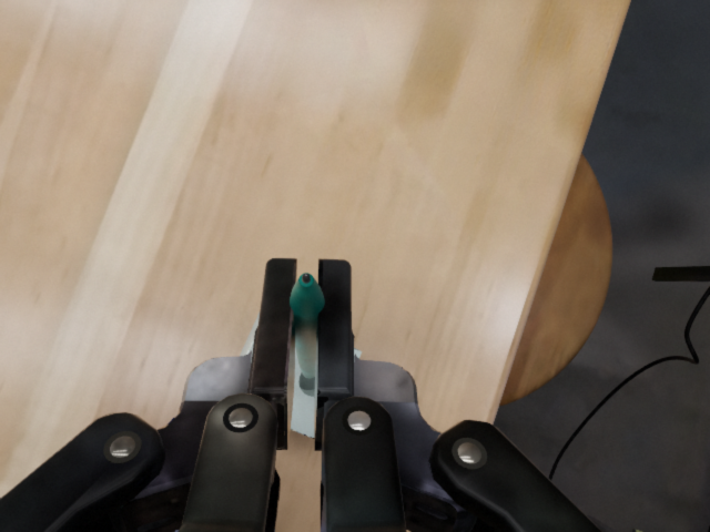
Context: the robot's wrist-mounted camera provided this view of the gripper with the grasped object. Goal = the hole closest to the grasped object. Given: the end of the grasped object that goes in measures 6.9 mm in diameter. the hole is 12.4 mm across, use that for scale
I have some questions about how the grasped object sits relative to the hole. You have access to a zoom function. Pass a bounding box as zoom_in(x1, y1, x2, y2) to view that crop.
zoom_in(240, 300, 360, 420)
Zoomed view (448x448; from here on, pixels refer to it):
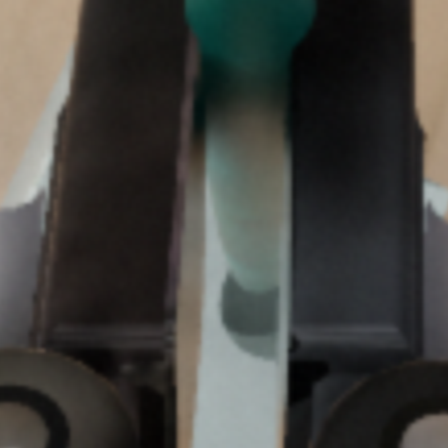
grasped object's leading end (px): [259, 264]
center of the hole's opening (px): [276, 302]
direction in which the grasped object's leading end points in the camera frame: [-0.06, 0.28, 0.96]
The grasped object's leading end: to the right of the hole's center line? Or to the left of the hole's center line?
left
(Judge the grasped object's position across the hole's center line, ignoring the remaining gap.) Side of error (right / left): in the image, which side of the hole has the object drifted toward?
Left
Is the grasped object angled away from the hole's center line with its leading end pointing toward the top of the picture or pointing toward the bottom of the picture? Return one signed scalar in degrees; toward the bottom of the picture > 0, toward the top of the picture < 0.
+14.3
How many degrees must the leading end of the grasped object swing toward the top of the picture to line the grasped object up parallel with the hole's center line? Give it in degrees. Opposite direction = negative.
+14.3
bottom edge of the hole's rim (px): [276, 360]
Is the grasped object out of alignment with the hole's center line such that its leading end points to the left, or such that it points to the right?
right
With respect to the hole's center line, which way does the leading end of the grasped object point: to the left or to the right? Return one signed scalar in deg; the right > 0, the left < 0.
+7.2
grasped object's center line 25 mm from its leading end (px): [258, 233]
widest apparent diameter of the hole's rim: 116 px
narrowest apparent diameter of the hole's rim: 111 px
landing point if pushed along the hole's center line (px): [249, 254]
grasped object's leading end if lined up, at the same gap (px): [287, 315]
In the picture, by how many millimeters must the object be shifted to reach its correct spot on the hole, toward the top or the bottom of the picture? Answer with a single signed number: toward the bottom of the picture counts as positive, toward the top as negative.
+5 mm
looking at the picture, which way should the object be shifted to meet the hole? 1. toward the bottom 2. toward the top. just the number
1
